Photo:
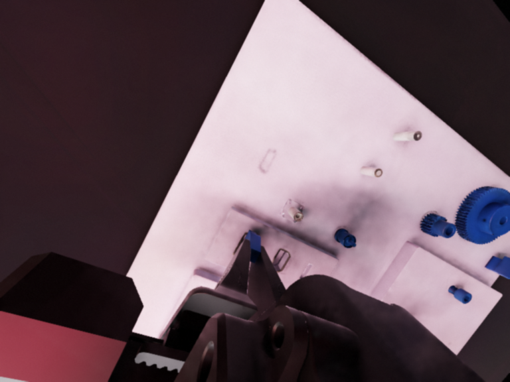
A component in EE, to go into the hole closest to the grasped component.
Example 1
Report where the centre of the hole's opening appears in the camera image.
(244, 245)

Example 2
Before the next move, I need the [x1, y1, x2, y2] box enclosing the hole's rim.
[234, 233, 255, 257]

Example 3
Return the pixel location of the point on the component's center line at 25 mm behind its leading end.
(252, 254)

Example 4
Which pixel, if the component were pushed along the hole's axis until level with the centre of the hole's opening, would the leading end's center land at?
(247, 239)

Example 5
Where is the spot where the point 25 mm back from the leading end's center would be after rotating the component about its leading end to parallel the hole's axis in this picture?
(252, 255)

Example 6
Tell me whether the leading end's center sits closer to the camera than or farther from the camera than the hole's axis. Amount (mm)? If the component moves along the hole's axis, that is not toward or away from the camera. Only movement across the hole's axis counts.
closer, 4.4 mm

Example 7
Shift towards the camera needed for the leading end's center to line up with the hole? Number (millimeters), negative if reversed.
-4.4

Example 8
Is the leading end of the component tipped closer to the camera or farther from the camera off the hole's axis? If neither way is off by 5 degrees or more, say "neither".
neither

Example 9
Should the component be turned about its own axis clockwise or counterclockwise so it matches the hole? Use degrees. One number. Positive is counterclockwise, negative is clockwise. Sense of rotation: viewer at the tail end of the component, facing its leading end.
-1

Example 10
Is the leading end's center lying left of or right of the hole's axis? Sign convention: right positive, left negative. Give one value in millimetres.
3.6
